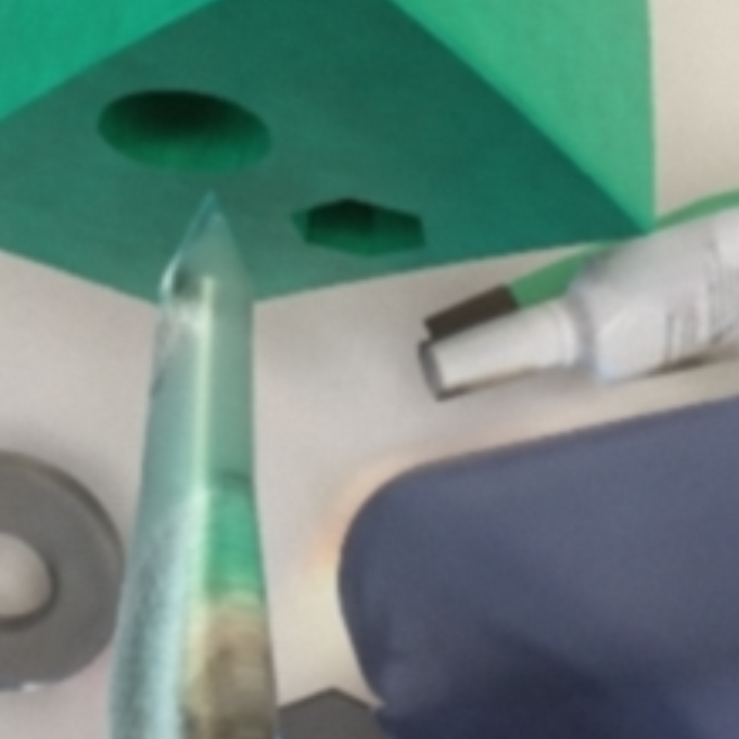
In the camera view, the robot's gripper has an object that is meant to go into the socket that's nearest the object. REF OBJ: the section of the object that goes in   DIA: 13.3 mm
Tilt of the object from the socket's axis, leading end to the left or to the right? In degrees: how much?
Left, 5°
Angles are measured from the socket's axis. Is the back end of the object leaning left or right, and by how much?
Right, 5°
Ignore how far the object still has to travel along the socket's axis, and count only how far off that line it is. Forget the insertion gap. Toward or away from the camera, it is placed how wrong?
Too far away from the camera
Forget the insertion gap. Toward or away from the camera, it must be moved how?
Toward the camera
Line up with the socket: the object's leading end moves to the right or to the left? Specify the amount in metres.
Left, 0.003 m
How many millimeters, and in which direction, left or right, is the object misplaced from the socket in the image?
3 mm, right
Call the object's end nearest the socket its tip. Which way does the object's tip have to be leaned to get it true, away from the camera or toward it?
Away
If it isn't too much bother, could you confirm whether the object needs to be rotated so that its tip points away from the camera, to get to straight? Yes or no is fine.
Yes
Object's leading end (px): (211, 189)
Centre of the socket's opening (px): (184, 134)
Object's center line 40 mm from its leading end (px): (193, 640)
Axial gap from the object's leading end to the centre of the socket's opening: 0.002 m
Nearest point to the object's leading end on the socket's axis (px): (180, 159)
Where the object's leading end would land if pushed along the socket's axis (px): (215, 165)
